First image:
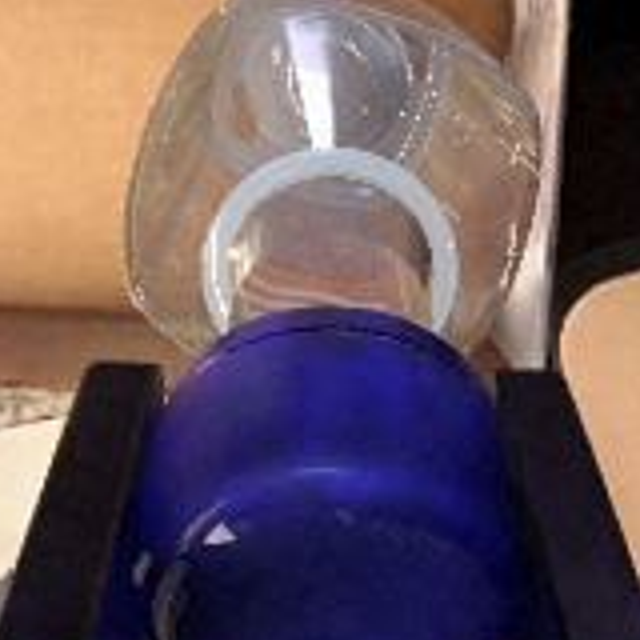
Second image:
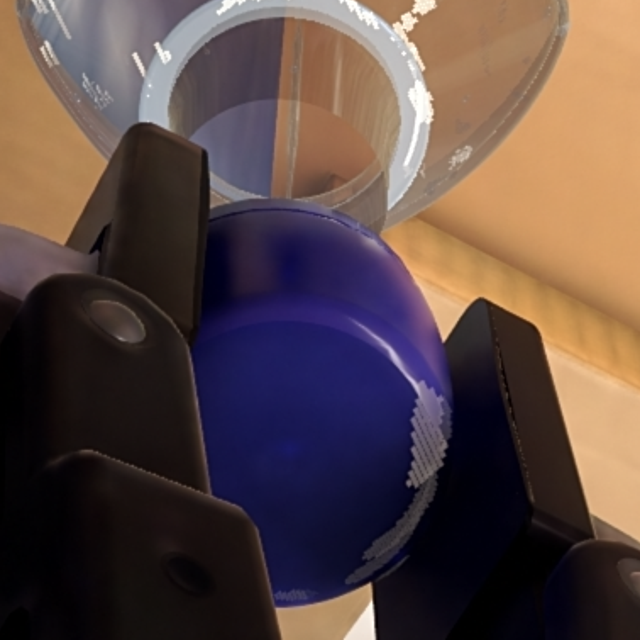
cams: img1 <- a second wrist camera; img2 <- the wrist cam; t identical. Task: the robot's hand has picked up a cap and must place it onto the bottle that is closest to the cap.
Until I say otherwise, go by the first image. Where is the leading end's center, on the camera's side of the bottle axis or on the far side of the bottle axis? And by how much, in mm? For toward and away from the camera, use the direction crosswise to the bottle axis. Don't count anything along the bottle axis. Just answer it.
0 mm
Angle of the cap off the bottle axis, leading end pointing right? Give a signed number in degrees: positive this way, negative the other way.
1
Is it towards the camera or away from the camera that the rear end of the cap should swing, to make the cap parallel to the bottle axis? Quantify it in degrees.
towards, 9 degrees
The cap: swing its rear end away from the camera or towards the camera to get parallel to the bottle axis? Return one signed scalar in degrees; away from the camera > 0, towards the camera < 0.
-9
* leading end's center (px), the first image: (329, 442)
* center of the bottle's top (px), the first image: (331, 329)
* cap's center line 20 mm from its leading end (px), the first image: (326, 610)
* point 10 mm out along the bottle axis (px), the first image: (331, 367)
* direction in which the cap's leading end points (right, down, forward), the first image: [0.03, -0.41, 0.91]
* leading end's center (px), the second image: (268, 345)
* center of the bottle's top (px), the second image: (278, 199)
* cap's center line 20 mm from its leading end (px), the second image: (280, 452)
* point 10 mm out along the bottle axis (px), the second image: (274, 247)
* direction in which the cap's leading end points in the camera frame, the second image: [-0.04, -0.24, 0.97]
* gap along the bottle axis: 27 mm
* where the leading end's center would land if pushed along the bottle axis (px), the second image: (278, 203)
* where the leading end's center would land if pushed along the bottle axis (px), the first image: (329, 325)
